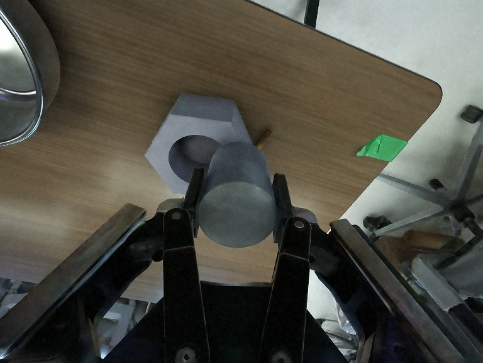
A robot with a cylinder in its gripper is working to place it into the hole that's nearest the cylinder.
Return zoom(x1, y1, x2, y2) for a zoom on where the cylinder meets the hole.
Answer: zoom(120, 20, 370, 270)
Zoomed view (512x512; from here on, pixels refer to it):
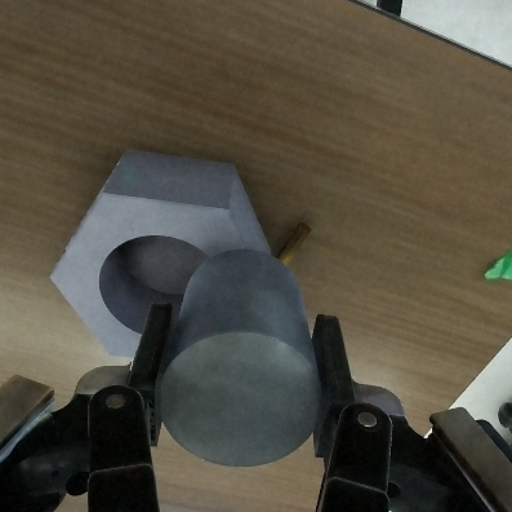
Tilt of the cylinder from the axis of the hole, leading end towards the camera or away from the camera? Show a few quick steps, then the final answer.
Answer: Leading end at (243, 304)
50 mm back along its center line: (241, 379)
If it were straight, that would be at (239, 406)
The difference has a component of 23.8 px towards the camera
At about 2.44 px/mm, that's 23.8 / 2.44 = 9.8 mm
Its tail end leans asin(9.8 / 50) = 11° that way, so its leading end points away from the camera
Answer: Away
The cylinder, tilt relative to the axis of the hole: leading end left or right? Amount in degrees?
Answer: 1 degree right
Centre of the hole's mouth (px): (162, 291)
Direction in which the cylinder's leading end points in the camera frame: [0.00, -0.47, 0.88]
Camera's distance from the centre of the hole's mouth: 19.6 cm
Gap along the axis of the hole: 5.8 mm
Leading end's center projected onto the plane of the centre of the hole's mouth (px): (243, 295)
